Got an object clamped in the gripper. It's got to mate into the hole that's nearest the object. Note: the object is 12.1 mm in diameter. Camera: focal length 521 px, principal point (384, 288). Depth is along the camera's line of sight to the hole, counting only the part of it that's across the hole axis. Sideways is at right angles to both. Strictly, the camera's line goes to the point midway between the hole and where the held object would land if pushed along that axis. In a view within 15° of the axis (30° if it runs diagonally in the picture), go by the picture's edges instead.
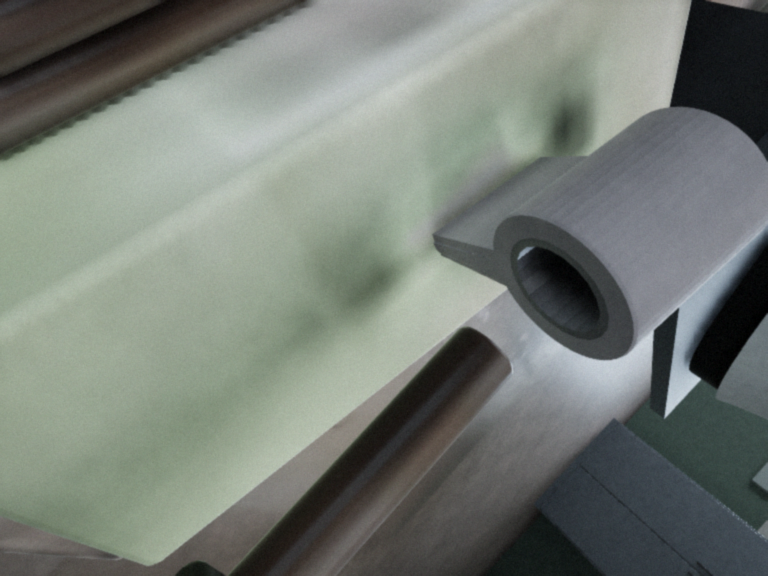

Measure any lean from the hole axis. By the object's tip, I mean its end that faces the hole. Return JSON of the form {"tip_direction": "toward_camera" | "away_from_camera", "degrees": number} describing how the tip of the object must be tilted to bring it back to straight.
{"tip_direction": "away_from_camera", "degrees": 5}

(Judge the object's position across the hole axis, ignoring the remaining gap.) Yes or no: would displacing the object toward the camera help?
Yes

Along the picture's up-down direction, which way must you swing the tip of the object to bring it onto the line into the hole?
Downward

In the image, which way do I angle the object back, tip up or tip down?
Tip down

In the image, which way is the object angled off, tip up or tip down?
Tip up
